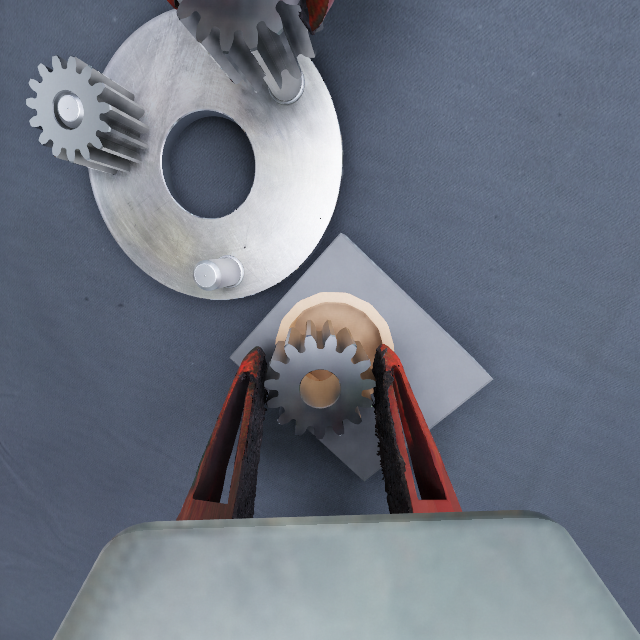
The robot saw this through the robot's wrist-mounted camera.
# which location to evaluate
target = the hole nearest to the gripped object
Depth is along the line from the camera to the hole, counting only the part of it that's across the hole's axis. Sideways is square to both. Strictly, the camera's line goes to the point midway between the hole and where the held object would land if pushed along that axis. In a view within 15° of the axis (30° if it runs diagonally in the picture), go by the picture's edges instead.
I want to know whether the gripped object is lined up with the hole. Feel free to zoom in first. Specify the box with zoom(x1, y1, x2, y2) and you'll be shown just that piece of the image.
zoom(210, 270, 430, 490)
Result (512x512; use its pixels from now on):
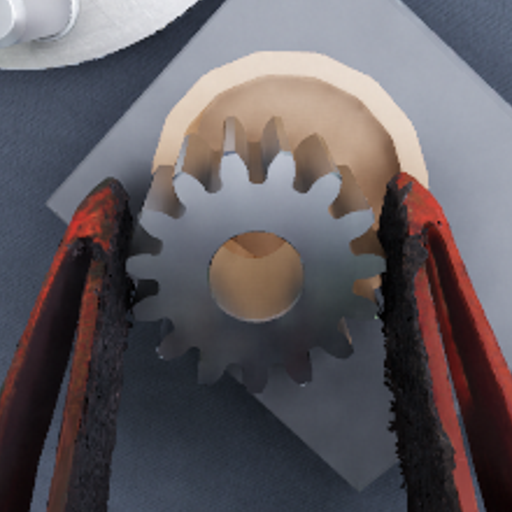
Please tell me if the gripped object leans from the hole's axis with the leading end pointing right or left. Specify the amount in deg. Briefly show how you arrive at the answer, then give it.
Leading end at [253, 220]
20 mm back along its center line: [255, 263]
If it were straight, that would be at [234, 263]
The difference has a component of 19.8 px right
At about 5.99 px/mm, that's 19.8 / 5.99 = 3.3 mm
Its tail end leans asin(3.3 / 20) = 9° that way, so its leading end points left
Answer: Left, 9 degrees
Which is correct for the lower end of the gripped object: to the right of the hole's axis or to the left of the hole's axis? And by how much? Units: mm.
Left, 3.8 mm
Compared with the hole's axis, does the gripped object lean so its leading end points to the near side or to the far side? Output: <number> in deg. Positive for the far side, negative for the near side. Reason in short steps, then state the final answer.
Leading end at [253, 220]
20 mm back along its center line: [255, 263]
If it were straight, that would be at [234, 263]
The difference has a component of 7.3 px to the near side
At about 5.47 px/mm, that's 7.3 / 5.47 = 1.3 mm
Its tail end leans asin(1.3 / 20) = 4° that way, so its leading end points to the far side
Answer: +4
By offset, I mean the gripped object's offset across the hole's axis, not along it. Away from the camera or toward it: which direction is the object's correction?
Toward the camera.
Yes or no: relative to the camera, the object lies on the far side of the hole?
Yes
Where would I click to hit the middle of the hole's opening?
[286, 187]
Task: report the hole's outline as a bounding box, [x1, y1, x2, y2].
[174, 74, 404, 293]
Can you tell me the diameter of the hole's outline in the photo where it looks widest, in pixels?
230 px
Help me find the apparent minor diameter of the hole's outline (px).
216 px
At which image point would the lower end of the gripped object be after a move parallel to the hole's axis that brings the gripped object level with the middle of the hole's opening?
[260, 203]
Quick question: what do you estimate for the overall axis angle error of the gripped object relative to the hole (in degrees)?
10 degrees
